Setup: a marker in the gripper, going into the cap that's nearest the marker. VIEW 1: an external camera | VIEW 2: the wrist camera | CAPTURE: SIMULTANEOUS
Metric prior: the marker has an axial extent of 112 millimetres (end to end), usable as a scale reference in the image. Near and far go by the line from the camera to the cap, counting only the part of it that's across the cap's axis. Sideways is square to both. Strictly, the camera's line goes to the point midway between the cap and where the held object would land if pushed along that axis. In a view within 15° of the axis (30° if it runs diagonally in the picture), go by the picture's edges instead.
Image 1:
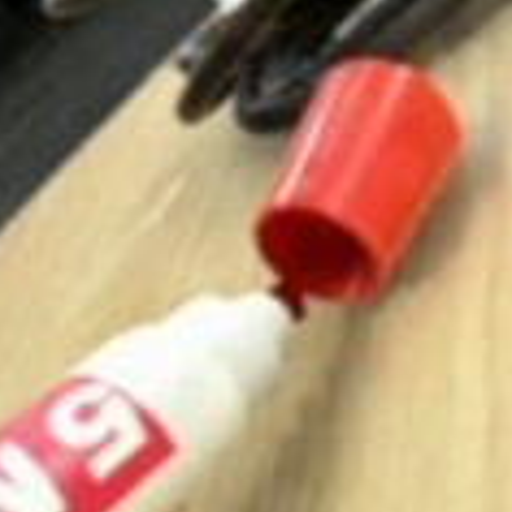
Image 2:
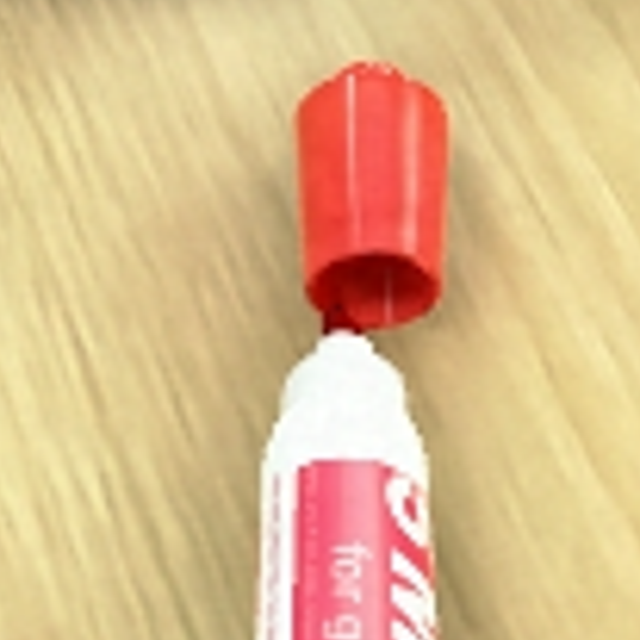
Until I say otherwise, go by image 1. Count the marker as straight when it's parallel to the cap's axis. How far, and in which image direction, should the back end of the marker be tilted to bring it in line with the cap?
14° to the right
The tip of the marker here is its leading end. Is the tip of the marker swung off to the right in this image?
Yes.
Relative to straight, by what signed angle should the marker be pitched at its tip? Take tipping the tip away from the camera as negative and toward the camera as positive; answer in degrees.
+6°
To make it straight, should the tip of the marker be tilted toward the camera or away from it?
The tip should be tilted 6° toward the camera.
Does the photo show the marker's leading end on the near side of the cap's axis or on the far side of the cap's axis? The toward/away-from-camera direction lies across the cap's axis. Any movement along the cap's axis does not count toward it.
far side
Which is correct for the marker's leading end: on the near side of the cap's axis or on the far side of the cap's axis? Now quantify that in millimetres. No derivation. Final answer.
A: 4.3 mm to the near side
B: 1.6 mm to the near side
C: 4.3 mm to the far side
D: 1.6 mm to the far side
C
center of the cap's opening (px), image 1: x=315, y=255
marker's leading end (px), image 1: x=296, y=287
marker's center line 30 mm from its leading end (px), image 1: x=117, y=441
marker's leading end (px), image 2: x=337, y=312
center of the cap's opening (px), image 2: x=373, y=291
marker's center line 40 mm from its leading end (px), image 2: x=339, y=582
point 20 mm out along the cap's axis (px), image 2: x=375, y=449
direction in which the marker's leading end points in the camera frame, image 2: [-0.04, -0.71, 0.70]
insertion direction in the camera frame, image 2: [-0.03, -0.87, 0.48]
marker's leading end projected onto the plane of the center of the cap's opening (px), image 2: x=337, y=299
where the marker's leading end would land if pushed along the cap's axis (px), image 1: x=303, y=276
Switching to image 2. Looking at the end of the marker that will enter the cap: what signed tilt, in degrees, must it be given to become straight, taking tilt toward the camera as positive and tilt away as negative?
16°
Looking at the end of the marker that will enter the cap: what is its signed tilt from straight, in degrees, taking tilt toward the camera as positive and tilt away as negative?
-16°
